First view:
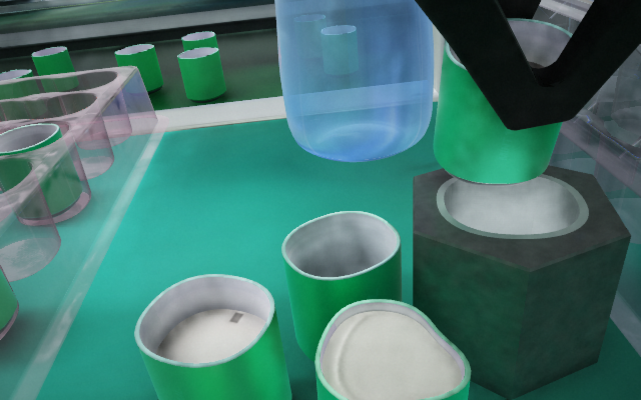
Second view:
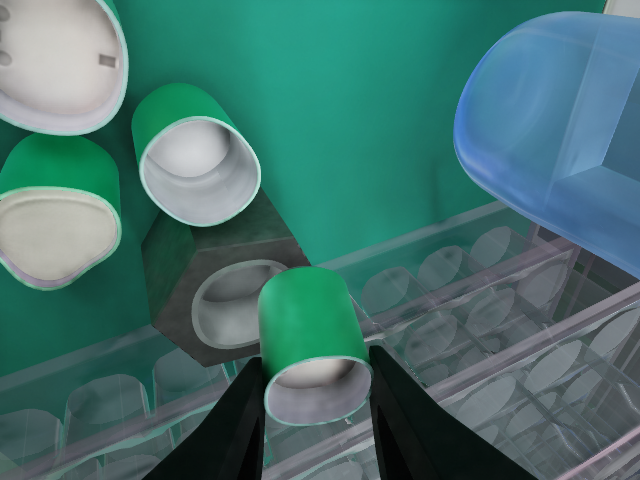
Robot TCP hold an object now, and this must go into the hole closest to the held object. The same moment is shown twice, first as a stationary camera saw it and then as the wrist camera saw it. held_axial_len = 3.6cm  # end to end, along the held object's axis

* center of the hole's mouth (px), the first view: (508, 200)
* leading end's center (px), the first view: (487, 161)
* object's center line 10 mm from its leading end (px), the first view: (493, 132)
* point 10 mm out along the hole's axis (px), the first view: (512, 166)
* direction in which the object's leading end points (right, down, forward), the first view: [0.07, 0.71, 0.70]
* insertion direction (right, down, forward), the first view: [0.09, 0.85, 0.51]
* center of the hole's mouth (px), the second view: (246, 306)
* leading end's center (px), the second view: (301, 293)
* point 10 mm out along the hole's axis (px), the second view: (256, 329)
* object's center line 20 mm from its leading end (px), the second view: (310, 344)
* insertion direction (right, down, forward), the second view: [-0.40, -0.54, 0.74]
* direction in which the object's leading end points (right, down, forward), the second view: [-0.17, -0.61, 0.77]
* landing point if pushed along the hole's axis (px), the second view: (297, 288)
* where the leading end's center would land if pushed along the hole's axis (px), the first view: (486, 170)
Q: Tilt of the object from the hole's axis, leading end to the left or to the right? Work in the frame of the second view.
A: right
